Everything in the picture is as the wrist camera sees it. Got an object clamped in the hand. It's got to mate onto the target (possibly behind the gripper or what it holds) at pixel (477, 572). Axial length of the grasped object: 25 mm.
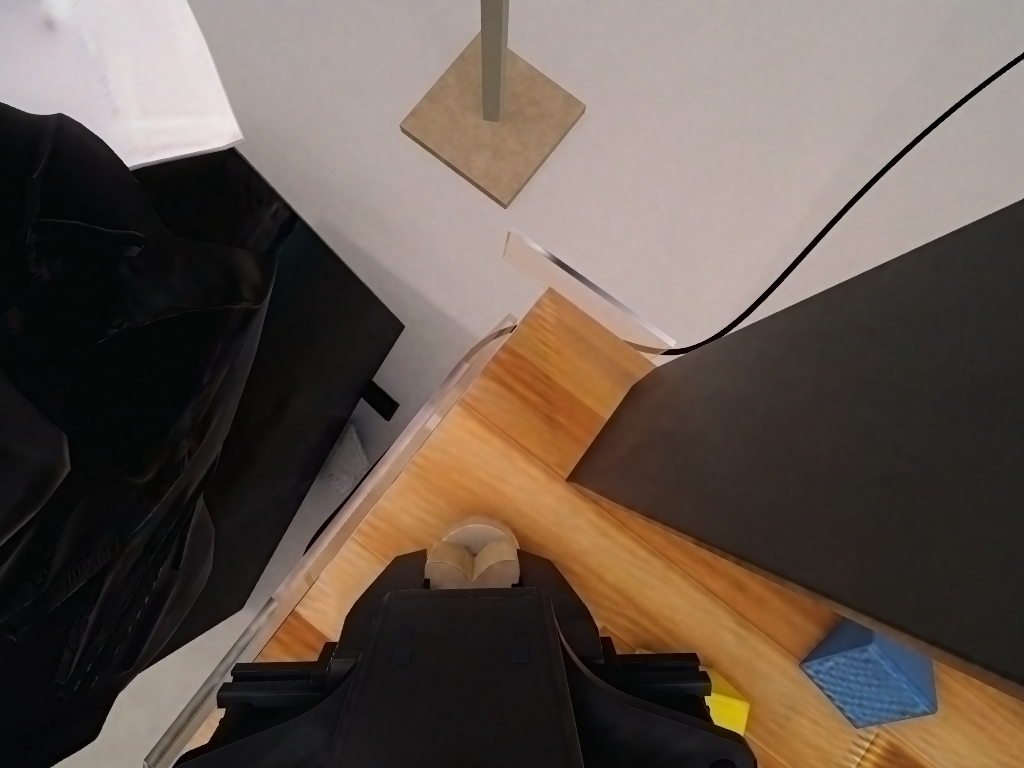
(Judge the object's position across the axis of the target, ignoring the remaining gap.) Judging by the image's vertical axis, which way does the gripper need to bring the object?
Up

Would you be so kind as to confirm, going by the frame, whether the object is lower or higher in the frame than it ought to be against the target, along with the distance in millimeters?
Lower, 1.8 mm

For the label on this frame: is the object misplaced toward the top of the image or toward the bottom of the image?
Bottom
